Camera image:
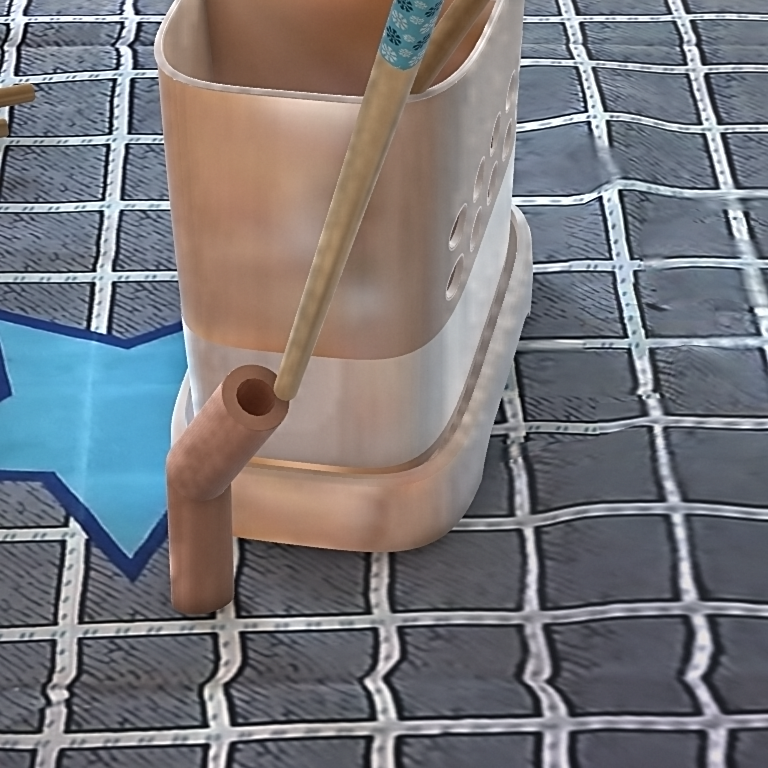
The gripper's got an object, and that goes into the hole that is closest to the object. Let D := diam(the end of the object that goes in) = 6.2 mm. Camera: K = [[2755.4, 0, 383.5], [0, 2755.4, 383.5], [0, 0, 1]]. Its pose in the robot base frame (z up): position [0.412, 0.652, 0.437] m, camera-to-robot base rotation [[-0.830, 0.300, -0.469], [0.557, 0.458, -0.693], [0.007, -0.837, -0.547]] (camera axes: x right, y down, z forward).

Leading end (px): [285, 391]
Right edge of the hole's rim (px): [275, 400]
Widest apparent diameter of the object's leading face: 24 px
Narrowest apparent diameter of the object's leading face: 22 px
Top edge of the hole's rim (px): [256, 378]
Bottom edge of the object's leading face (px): [284, 402]
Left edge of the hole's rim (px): [236, 394]
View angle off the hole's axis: 29.2 deg
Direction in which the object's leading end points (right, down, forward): [-0.17, 0.40, 0.90]
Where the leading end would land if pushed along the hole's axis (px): [283, 392]
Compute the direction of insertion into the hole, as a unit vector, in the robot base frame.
[0.00, -0.61, -0.79]
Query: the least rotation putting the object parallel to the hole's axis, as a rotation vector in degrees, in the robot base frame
[-5, -7, 6]
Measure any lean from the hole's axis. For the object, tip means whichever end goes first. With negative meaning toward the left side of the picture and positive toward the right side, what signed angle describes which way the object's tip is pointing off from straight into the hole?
+10.5°
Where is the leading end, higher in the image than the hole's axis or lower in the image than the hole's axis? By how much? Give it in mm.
Higher, 2.2 mm
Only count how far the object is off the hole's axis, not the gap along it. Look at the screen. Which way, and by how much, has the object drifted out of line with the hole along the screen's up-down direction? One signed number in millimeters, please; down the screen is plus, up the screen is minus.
-2.2 mm
